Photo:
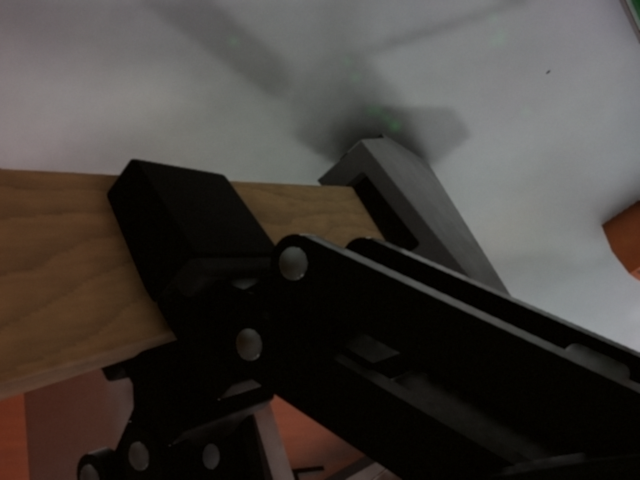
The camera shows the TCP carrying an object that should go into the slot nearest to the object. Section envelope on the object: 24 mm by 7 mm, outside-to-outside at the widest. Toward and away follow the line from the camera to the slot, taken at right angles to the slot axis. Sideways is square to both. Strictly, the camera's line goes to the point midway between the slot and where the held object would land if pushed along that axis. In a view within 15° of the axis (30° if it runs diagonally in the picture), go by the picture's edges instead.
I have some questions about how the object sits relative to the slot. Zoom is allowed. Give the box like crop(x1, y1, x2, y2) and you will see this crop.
crop(230, 100, 450, 320)
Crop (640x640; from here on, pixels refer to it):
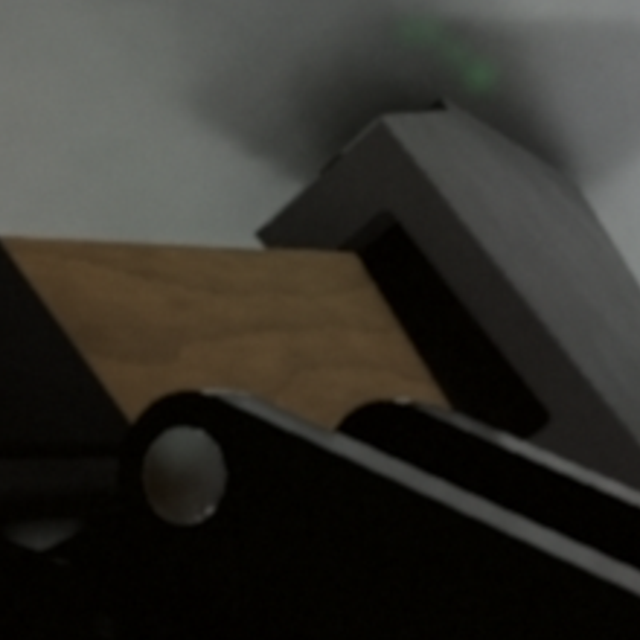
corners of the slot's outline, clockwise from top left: (320, 263), (386, 204), (555, 419), (483, 473)

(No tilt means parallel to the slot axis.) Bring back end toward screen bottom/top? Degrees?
Toward screen bottom, 7°

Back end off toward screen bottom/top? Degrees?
Toward screen top, 7°
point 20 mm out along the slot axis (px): (359, 373)

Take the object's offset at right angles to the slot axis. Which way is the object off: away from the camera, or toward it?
away
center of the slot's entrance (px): (435, 339)
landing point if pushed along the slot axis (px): (436, 361)
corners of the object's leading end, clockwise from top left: (296, 293), (354, 249), (494, 476), (432, 516)
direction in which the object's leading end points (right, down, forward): [0.46, -0.06, 0.89]
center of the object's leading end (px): (393, 382)
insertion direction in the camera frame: [0.41, -0.18, 0.89]

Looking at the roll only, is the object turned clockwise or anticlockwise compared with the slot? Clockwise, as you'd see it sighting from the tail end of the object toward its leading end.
clockwise

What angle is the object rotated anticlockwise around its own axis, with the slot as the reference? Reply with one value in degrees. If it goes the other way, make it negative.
-4
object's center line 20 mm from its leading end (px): (295, 394)
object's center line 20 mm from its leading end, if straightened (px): (306, 424)
